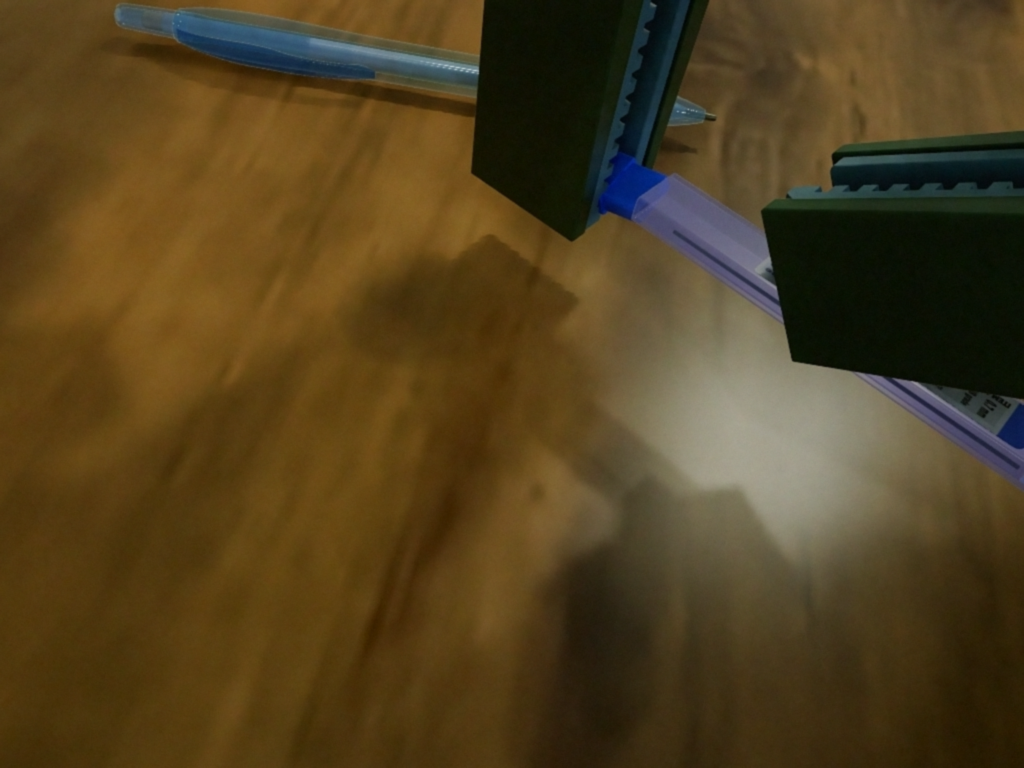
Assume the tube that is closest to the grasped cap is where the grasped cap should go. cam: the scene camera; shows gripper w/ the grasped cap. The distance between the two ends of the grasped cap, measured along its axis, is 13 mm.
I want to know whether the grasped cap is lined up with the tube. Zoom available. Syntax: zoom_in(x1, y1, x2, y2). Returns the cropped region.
zoom_in(580, 150, 700, 270)
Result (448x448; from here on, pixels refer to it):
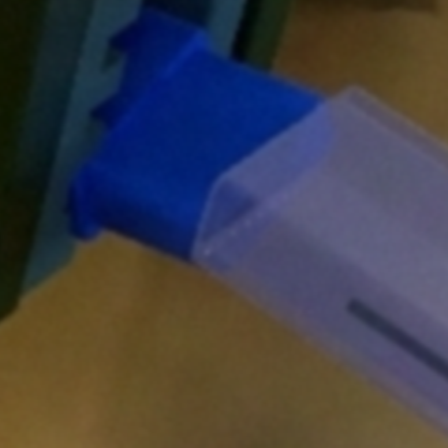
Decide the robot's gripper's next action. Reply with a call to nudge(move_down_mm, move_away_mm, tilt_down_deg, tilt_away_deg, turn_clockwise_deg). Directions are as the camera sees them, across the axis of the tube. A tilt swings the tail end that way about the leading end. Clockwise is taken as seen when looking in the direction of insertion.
nudge(-0.5, -4.2, -11, -8, -18)
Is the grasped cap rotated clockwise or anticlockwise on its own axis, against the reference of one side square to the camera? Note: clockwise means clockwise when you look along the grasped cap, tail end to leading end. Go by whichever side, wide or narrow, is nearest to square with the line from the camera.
anticlockwise
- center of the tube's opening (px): (272, 170)
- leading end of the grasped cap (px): (277, 188)
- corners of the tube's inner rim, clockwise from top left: (217, 184), (347, 92), (324, 158), (196, 249)
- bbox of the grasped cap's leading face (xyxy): [212, 91, 340, 284]
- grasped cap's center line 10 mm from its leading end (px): (99, 117)
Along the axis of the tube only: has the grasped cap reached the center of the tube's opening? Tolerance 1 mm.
yes
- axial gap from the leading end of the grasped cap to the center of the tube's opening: 0.9 mm
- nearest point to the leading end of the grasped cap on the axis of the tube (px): (257, 160)
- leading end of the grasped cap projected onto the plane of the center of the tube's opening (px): (292, 198)
